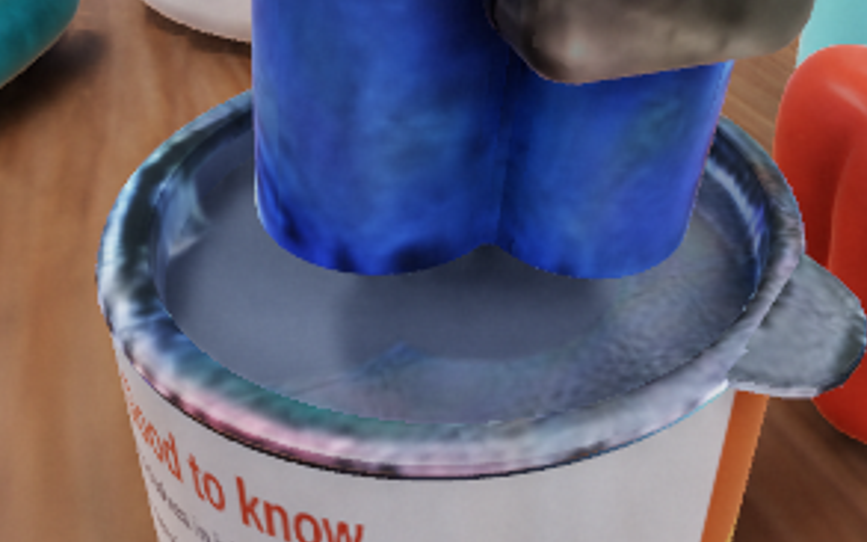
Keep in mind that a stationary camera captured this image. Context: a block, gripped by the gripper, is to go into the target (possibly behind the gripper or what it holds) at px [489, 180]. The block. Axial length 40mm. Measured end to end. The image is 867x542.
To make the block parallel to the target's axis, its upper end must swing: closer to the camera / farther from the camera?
farther

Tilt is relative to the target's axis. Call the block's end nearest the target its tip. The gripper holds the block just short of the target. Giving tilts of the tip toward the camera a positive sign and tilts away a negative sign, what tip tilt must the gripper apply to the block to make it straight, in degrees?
+2°

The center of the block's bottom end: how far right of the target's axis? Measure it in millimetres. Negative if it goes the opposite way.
-0.3

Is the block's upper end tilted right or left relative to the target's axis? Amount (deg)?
right, 4 degrees

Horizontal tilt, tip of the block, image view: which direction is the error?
Left
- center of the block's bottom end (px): (487,147)
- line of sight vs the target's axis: 55 degrees
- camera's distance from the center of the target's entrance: 8.3 cm
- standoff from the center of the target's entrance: 4.1 mm
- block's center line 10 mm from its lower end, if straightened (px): (490,55)
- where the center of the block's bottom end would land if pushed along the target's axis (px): (485,181)
